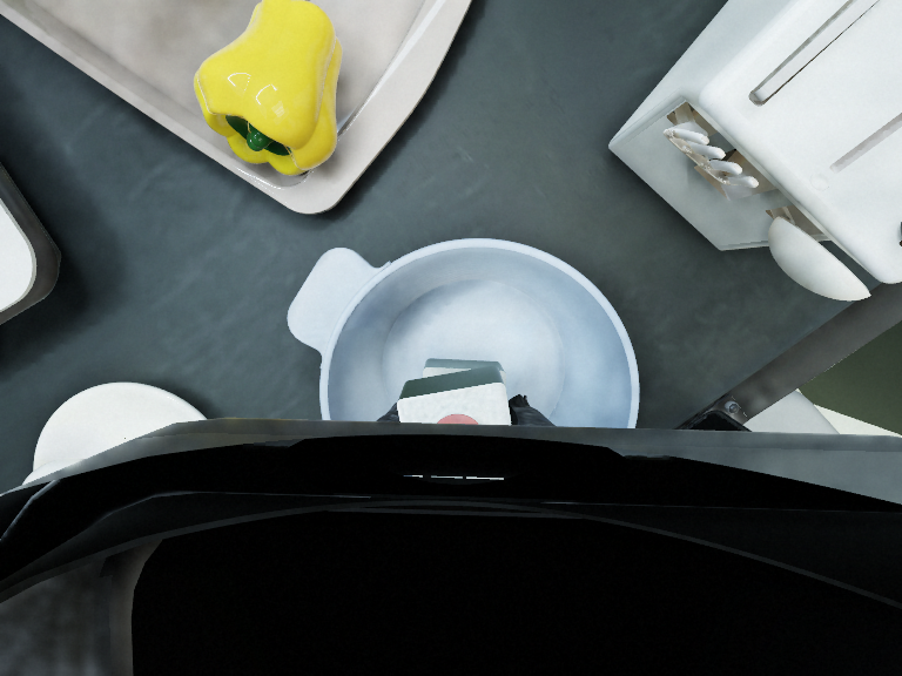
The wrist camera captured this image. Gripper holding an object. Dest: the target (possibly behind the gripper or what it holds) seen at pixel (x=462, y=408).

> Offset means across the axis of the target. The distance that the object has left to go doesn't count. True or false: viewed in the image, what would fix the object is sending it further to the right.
True
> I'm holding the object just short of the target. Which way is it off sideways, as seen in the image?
Left.
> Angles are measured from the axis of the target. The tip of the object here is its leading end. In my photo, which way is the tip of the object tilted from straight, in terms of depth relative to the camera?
Toward the camera
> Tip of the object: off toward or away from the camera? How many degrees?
Toward, 4°
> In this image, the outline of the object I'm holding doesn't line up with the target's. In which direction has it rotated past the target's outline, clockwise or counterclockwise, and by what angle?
Counterclockwise, 13°.
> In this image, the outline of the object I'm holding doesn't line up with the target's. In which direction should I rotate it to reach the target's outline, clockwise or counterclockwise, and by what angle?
Clockwise, 13°.
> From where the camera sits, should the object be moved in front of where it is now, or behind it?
behind
